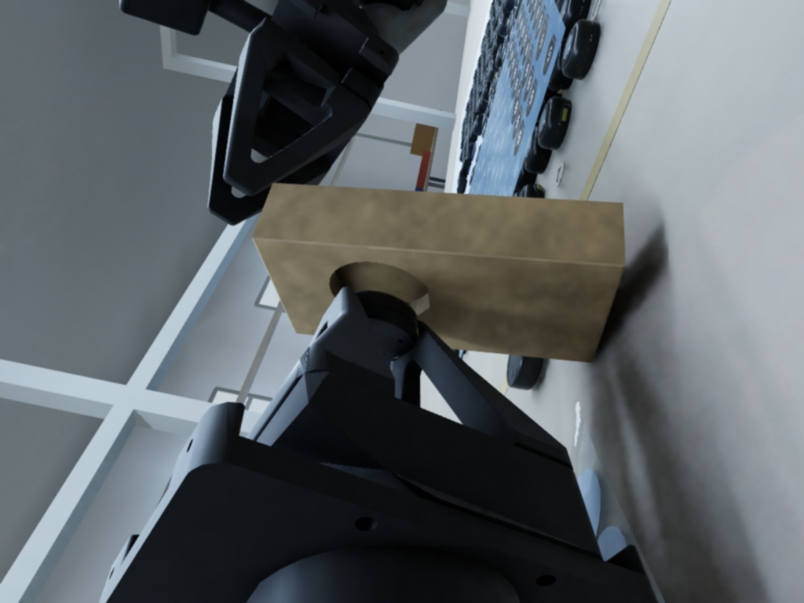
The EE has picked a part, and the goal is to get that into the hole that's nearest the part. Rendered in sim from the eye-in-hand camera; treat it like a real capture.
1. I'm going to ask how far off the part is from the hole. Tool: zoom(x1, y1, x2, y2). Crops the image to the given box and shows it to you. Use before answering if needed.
zoom(320, 210, 510, 400)
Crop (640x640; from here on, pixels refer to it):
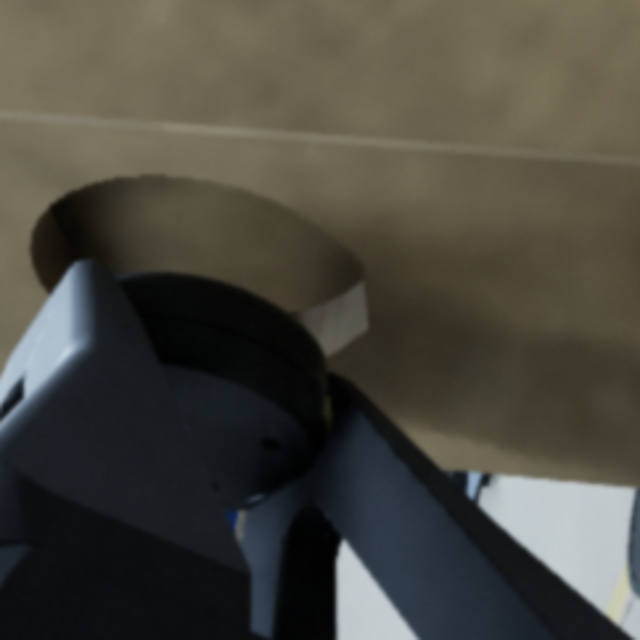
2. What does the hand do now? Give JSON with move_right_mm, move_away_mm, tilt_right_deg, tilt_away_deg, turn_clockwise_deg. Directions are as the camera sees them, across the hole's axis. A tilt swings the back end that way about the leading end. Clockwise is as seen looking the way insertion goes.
{"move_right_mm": -0.4, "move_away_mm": 0.2, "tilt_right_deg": 0, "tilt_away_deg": 0, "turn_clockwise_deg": 0}
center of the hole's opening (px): (201, 281)
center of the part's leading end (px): (193, 332)
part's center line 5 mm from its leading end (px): (184, 374)
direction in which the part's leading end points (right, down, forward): [0.16, -0.83, 0.54]
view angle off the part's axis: 59 degrees
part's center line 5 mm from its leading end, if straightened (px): (184, 374)
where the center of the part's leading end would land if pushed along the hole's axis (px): (205, 280)
